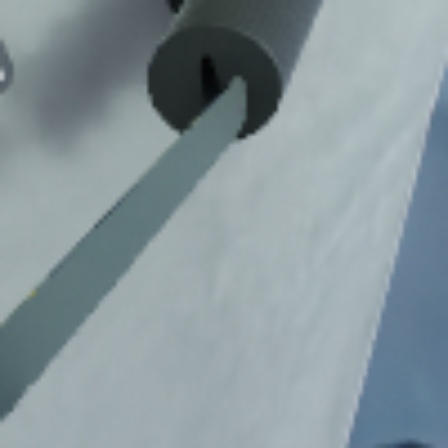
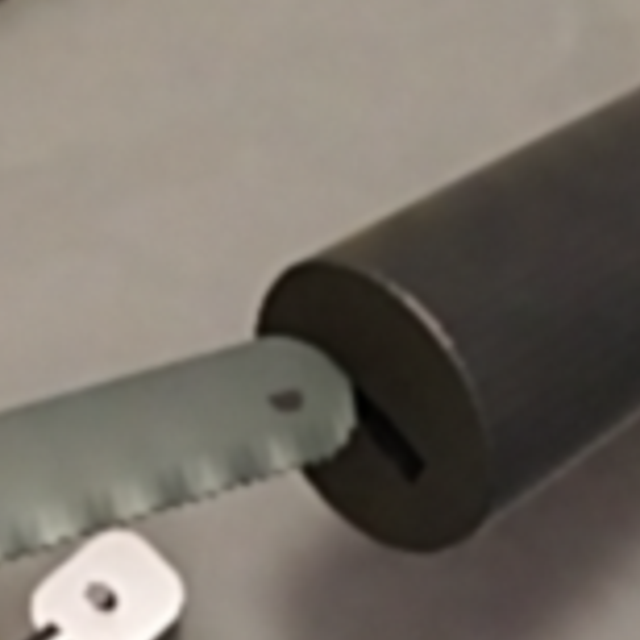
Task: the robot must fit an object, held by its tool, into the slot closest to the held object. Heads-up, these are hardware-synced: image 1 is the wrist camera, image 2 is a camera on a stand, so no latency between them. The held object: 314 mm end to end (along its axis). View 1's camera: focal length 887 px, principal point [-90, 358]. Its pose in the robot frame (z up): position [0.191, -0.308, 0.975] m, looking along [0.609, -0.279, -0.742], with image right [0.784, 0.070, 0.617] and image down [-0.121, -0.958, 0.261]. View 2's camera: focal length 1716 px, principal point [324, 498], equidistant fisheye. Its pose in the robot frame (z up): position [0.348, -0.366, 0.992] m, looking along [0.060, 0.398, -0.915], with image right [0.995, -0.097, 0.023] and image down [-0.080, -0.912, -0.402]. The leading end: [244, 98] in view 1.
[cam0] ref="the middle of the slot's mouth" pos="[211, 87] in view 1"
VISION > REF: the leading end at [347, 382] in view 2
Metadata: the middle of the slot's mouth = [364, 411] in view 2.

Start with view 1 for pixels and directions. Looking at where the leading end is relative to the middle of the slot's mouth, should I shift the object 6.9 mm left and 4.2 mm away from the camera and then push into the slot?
Not yet. Tilt the object's back end 7 degrees right and 12 degrees away from the camera, pivoting on its leading end. Then make that move, and guide it straight in.
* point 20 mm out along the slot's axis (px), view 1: [184, 143]
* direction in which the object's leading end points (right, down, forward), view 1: [0.54, -0.53, 0.66]
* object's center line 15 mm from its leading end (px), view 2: [183, 431]
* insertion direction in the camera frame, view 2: [0.70, -0.46, 0.55]
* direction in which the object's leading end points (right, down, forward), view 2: [0.84, -0.28, 0.46]
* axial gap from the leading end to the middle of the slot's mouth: 5.4 mm
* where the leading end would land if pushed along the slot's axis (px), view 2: [393, 354]
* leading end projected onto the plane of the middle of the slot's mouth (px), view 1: [251, 83]
